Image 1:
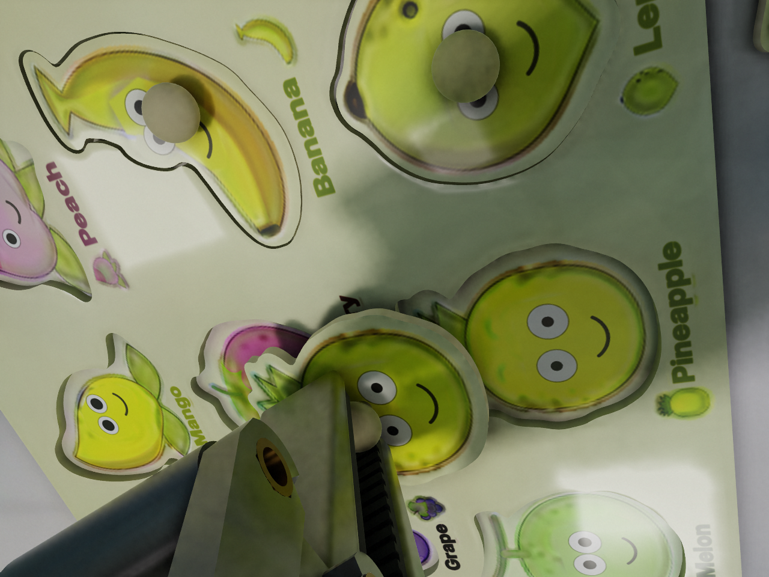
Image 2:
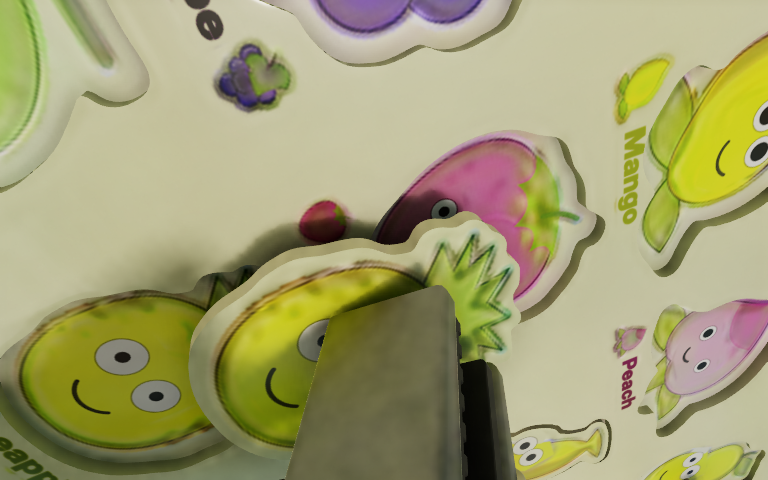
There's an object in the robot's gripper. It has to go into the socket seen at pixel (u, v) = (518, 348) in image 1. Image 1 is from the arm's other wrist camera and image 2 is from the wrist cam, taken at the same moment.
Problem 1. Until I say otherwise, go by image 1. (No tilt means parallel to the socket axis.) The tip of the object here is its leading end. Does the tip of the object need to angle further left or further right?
Further left
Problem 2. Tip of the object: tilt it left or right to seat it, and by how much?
Left by 2°
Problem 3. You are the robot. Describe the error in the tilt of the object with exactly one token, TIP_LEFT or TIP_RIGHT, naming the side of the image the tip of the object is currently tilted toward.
TIP_RIGHT
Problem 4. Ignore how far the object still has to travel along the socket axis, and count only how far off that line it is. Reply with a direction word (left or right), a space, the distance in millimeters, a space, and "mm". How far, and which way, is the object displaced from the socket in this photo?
left 35.2 mm
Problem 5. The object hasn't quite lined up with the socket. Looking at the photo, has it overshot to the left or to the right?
It has overshot to the left.
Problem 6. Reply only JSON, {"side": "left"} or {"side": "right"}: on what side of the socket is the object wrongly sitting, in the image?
{"side": "left"}
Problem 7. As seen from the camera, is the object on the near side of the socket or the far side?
far
